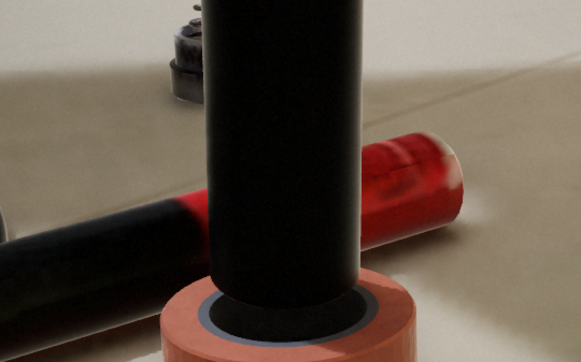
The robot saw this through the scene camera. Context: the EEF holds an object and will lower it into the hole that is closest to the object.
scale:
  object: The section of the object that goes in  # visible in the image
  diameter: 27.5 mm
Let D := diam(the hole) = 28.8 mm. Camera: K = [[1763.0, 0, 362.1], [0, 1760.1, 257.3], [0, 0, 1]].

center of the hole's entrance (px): (288, 308)
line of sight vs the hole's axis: 66 deg
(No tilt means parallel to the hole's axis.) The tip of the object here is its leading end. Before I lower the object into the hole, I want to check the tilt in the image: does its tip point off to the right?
No
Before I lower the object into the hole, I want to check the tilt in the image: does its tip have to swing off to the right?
Yes
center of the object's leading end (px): (285, 273)
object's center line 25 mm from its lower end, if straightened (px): (278, 144)
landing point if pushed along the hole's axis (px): (286, 297)
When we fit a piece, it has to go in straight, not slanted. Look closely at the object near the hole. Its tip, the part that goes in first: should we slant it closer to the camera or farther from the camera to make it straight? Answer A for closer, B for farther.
A
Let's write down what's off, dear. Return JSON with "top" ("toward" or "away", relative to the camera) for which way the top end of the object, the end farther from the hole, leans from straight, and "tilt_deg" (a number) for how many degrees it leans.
{"top": "toward", "tilt_deg": 6}
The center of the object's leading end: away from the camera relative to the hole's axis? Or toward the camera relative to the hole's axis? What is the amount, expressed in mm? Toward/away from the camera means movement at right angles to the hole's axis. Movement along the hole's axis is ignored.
away, 5 mm
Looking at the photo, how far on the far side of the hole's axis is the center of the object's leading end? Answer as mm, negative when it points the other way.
5
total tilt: 7 deg
